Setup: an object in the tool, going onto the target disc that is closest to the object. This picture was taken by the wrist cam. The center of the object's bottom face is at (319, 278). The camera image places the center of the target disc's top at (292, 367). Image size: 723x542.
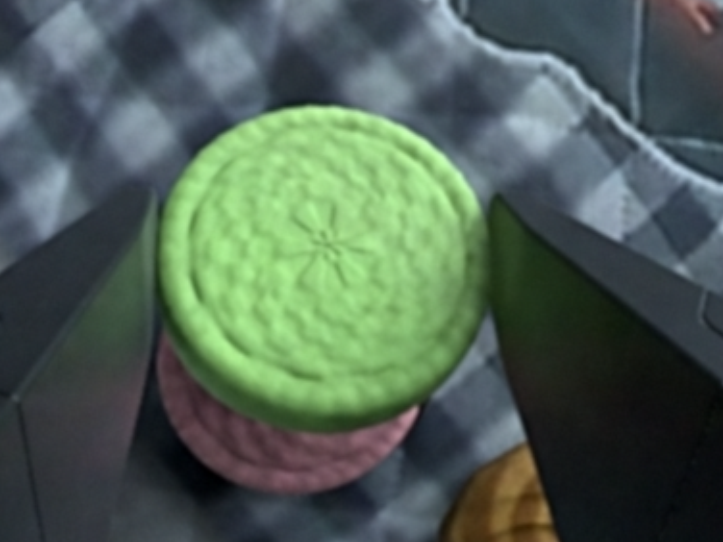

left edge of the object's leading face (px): (158, 274)
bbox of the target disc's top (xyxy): [160, 235, 424, 494]
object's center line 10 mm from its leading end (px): (327, 245)
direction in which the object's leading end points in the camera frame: [-0.01, 0.56, 0.83]
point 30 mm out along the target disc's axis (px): (291, 404)
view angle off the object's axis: 24°
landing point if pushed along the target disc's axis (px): (317, 274)
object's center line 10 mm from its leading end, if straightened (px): (322, 281)
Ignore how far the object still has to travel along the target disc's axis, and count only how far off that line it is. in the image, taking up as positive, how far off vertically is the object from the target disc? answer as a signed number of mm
+13.3 mm
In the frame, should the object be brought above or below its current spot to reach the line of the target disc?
Below
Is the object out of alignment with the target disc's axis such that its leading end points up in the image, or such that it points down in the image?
down
